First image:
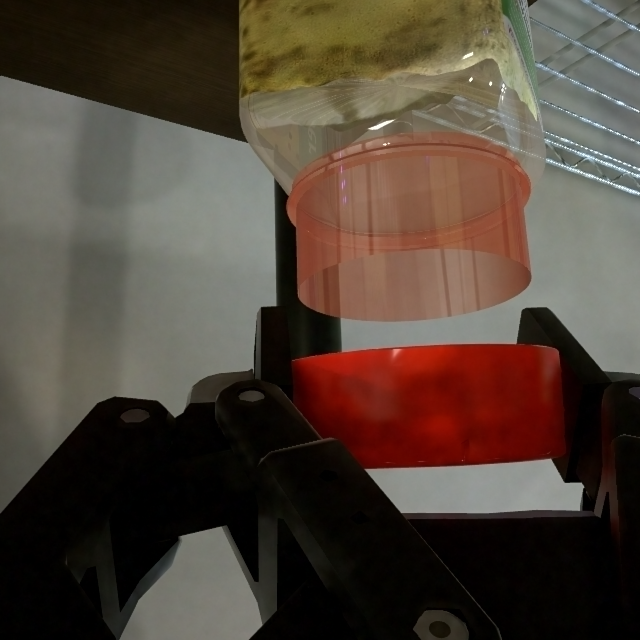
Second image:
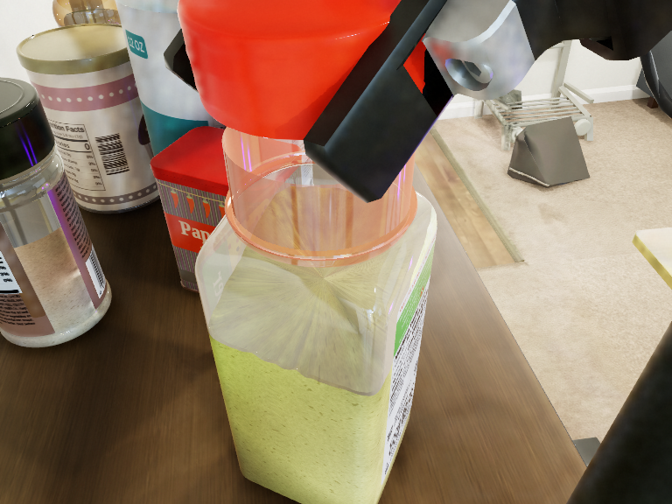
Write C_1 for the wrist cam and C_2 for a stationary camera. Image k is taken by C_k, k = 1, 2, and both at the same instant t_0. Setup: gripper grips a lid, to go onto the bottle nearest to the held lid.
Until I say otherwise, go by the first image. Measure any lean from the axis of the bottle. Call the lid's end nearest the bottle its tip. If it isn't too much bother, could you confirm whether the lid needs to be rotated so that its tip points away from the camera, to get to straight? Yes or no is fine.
Yes

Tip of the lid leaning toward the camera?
Yes

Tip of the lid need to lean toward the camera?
No
